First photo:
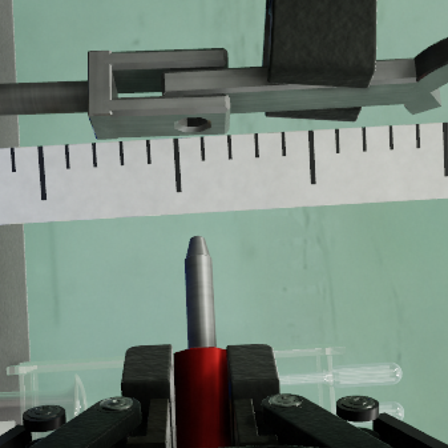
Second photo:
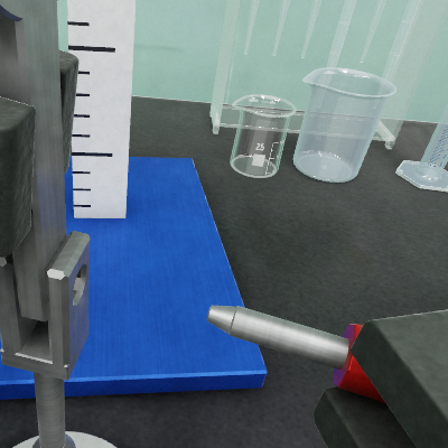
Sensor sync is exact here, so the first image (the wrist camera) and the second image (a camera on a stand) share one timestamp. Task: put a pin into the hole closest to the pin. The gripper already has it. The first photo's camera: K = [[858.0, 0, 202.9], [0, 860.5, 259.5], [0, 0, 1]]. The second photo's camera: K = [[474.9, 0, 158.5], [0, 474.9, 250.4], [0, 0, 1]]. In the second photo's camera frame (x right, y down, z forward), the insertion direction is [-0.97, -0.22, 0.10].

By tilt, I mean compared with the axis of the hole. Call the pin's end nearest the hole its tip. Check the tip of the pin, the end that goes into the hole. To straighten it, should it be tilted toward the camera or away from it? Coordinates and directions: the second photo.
Toward the camera
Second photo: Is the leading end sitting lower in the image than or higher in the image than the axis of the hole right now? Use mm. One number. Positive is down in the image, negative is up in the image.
0
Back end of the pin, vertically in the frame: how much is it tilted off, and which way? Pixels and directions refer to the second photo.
4°, down
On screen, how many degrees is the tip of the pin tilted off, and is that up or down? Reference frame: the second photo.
4°, up
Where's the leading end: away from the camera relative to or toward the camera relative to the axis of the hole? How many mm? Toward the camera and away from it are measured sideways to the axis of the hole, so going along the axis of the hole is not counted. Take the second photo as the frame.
0 mm
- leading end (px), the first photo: x=197, y=237
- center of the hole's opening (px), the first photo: x=192, y=124
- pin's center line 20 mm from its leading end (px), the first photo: x=202, y=344
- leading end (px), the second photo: x=208, y=312
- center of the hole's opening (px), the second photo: x=79, y=284
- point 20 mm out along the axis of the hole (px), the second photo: x=195, y=311
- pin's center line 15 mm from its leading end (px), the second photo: x=300, y=340
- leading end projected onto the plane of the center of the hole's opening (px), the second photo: x=79, y=282
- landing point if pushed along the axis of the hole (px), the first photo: x=193, y=125
